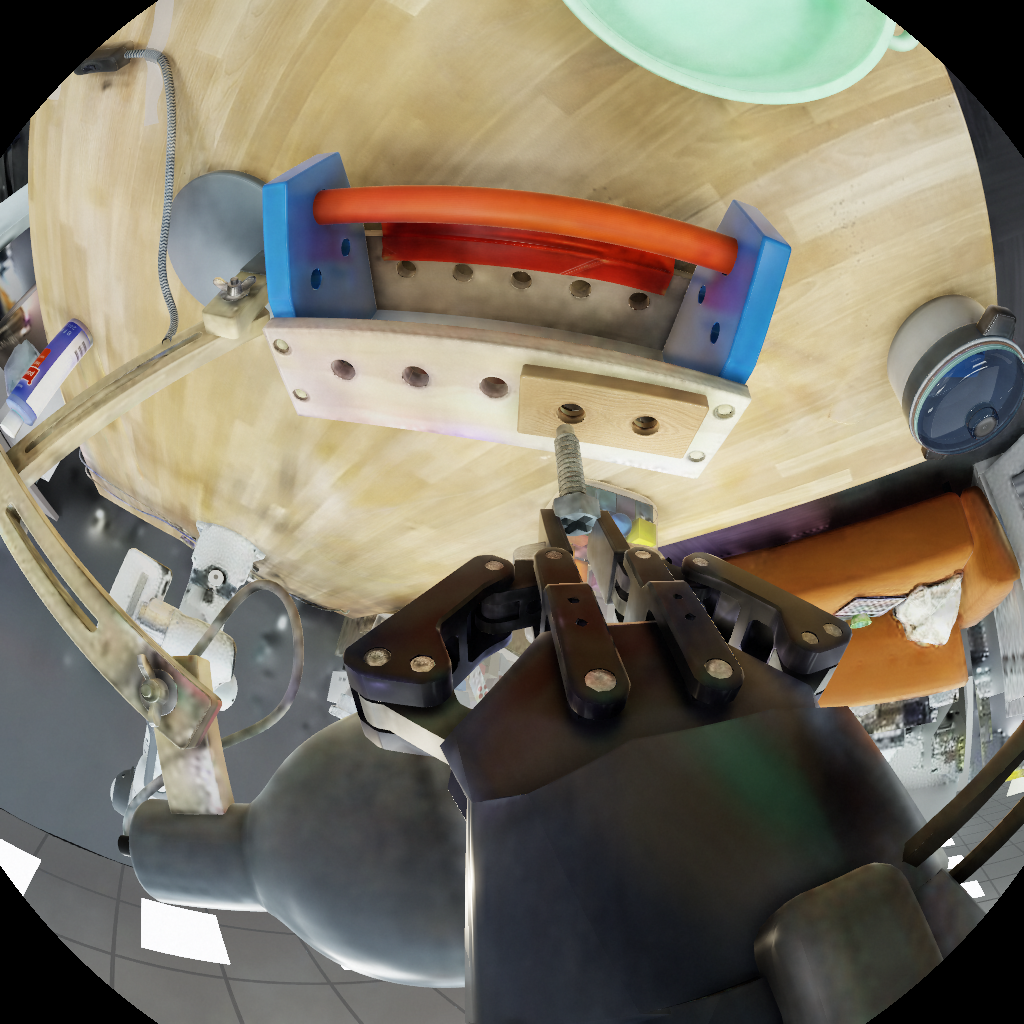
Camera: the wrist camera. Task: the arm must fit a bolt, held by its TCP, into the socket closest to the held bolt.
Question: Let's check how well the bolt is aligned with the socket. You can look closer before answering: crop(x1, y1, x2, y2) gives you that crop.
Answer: crop(500, 370, 640, 510)
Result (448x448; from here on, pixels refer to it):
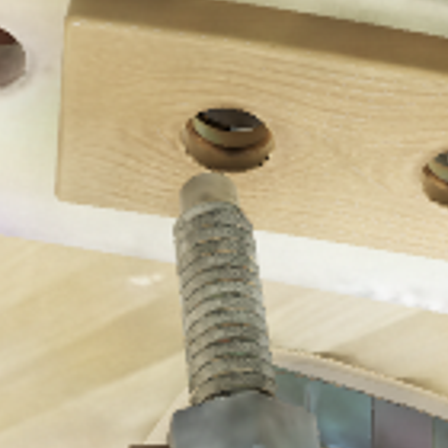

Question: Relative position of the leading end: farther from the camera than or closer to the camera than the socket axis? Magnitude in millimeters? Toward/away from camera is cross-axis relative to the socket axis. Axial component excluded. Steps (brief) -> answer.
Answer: Leading end at [207, 189], socket at [227, 141]
Gap along the axis ≈ 9.4 mm
Pushed straight in, it lands at [212, 143]
Its miss has a component of 3.3 px farther from the camera
Scale that way ≈ 4.65 px/mm
Offset = 3.3 / 4.65 = 0.7 mm
Answer: 0.7 mm farther

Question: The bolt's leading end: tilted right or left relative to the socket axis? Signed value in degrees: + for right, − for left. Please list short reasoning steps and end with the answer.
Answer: Leading end at [207, 189]
30 mm back along its center line: [228, 358]
If it were straight, that would be at [189, 359]
The difference has a component of 38.1 px right
At about 7.62 px/mm, that's 38.1 / 7.62 = 5.0 mm
Its tail end leans asin(5.0 / 30) = 10° that way, so its leading end points left
Answer: -10
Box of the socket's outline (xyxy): [182, 108, 273, 172]
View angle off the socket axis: 46 degrees
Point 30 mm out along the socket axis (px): [212, 301]
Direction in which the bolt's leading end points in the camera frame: [-0.02, -0.85, 0.52]
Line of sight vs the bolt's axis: 48 degrees
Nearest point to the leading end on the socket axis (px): [223, 188]
